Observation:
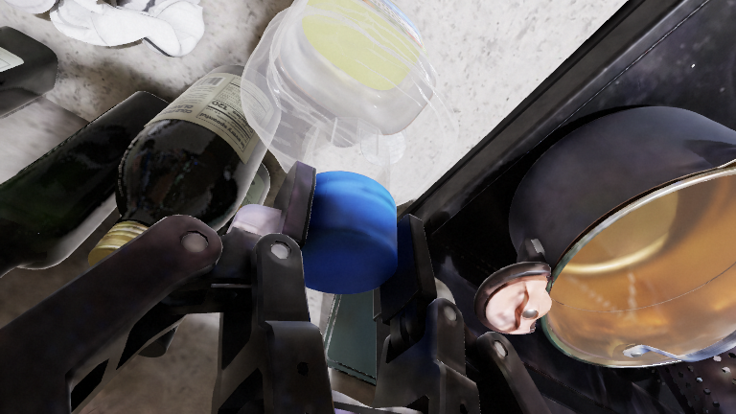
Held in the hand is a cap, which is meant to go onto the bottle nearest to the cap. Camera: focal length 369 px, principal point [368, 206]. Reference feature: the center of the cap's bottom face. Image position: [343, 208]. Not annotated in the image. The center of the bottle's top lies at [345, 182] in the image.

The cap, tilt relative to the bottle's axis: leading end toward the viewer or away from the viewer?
Toward
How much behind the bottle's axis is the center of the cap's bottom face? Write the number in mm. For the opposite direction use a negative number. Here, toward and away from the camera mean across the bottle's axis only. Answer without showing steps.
7.8
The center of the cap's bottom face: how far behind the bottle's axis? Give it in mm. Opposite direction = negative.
7.8
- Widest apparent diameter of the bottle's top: 91 px
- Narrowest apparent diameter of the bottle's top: 76 px
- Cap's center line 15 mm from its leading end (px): [339, 239]
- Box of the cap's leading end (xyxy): [289, 168, 396, 241]
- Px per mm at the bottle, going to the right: 2.5
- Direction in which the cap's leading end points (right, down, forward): [0.05, -0.74, 0.67]
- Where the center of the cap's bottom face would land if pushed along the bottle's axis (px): [344, 198]
